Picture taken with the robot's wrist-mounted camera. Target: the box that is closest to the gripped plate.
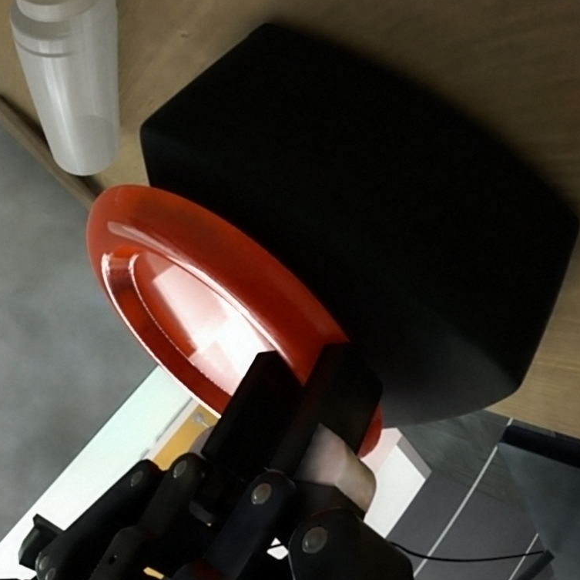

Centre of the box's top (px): (288,326)
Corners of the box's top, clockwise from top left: (116,103), (546,400), (366,435), (183,296)
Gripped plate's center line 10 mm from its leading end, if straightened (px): (205,358)
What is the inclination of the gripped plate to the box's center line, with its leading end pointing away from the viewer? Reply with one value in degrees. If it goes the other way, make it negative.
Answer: +11
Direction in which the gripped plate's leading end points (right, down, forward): [0.65, -0.66, 0.38]
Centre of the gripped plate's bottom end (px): (221,339)
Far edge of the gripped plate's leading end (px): (195,378)
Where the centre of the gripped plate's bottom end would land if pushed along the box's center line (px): (254,298)
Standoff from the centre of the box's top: 22 mm
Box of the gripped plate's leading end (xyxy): [95, 182, 382, 456]
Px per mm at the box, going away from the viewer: 0.7
